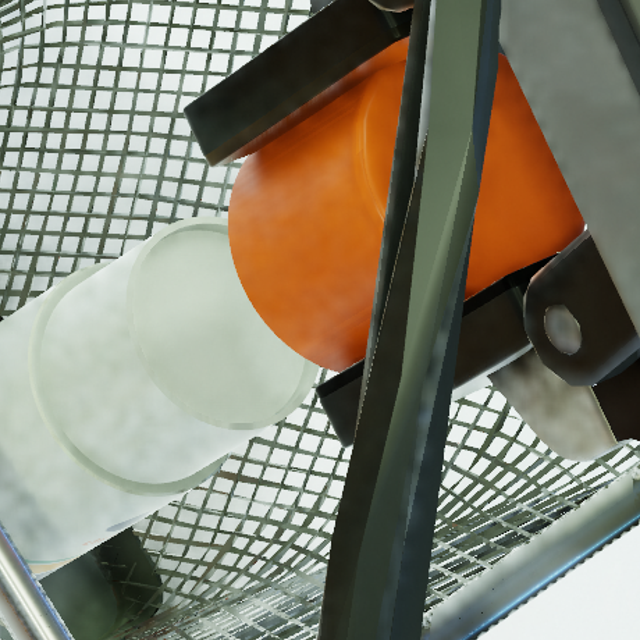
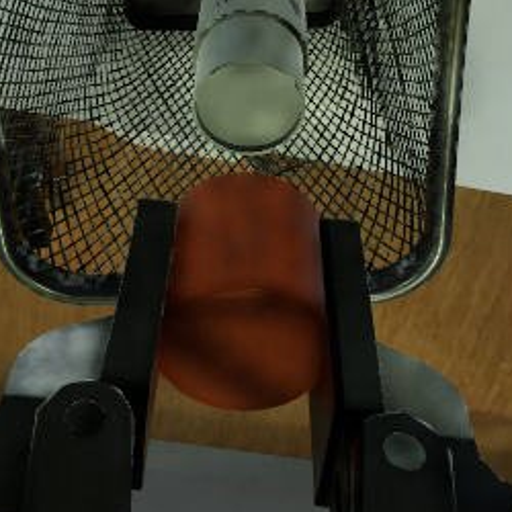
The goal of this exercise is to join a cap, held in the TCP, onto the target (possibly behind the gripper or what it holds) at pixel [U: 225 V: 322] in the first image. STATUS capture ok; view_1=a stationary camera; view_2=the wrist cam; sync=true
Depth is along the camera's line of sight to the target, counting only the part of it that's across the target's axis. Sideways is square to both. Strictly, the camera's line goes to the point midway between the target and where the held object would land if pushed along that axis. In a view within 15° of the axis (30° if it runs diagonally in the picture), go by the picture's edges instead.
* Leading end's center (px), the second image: [245, 233]
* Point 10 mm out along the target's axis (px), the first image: [272, 292]
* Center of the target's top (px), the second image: [248, 108]
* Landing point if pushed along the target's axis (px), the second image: [249, 128]

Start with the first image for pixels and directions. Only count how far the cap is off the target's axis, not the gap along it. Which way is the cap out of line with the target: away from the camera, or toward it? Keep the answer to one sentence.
It is out of line toward the camera.

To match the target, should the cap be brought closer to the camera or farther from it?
Farther
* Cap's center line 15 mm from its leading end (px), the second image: [243, 299]
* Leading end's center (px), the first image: [344, 248]
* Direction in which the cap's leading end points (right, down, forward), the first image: [-0.49, 0.32, 0.81]
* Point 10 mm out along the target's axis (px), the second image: [247, 137]
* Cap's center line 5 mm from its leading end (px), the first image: [369, 232]
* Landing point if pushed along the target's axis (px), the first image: [192, 344]
